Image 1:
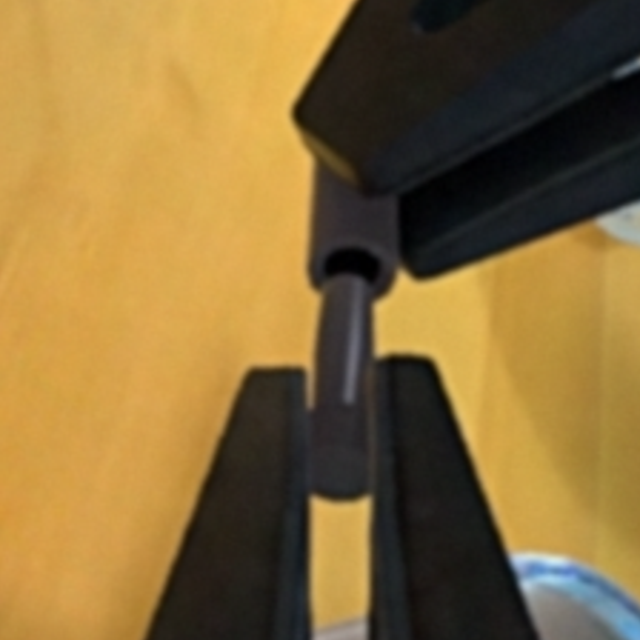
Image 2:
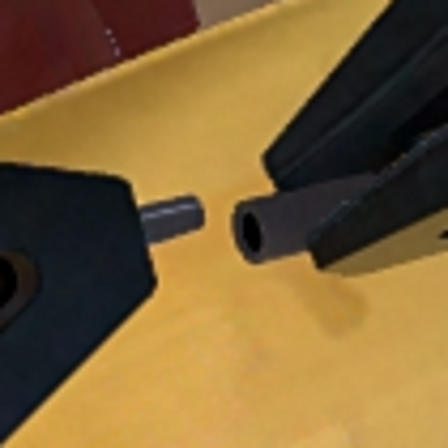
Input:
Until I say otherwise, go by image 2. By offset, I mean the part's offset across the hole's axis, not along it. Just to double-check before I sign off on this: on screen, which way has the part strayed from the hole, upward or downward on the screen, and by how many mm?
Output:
Upward, 4.2 mm
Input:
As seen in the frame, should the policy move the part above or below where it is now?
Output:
Below
